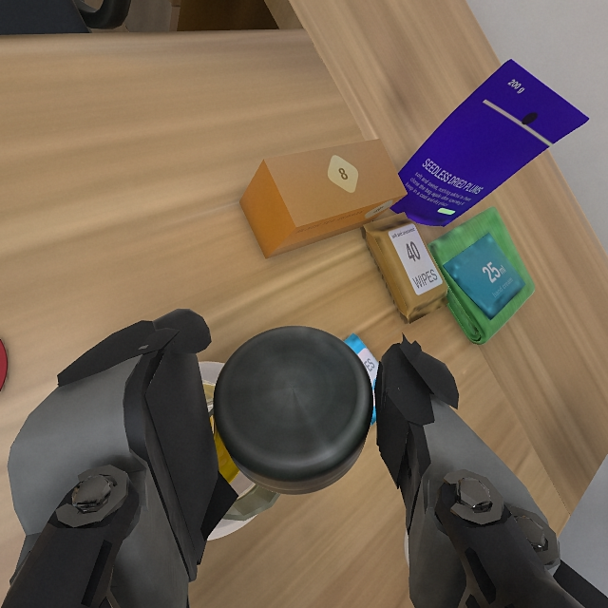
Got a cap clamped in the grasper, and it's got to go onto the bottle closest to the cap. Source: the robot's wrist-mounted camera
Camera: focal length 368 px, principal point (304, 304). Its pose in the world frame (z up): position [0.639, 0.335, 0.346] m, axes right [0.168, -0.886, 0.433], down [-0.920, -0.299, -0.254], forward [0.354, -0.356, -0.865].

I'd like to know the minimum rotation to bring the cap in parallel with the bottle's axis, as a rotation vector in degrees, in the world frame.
[29, -17, 0]
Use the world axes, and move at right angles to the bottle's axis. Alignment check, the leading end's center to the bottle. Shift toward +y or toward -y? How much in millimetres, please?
7.7 mm +y
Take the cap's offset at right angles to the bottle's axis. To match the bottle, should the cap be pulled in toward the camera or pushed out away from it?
Pulled in
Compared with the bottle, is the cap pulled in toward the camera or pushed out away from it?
Pushed out
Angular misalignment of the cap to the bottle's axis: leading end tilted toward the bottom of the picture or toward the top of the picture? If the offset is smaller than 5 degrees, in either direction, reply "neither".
down
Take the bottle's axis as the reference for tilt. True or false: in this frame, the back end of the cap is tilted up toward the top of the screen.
True
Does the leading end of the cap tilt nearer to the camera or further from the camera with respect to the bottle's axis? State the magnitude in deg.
30 degrees further
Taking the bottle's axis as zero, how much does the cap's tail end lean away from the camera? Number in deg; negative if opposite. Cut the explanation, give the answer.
-30
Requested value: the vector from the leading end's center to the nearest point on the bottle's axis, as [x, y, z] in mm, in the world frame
[-13.7, 7.7, 0.0]
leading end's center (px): (295, 416)
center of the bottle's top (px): (242, 456)
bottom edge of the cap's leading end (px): (280, 494)
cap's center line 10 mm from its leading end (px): (294, 402)
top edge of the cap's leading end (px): (307, 354)
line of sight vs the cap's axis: 21 degrees
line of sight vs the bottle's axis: 18 degrees
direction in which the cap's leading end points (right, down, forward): [0.02, 0.61, 0.79]
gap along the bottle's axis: 17.1 mm
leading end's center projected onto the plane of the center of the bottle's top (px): (274, 415)
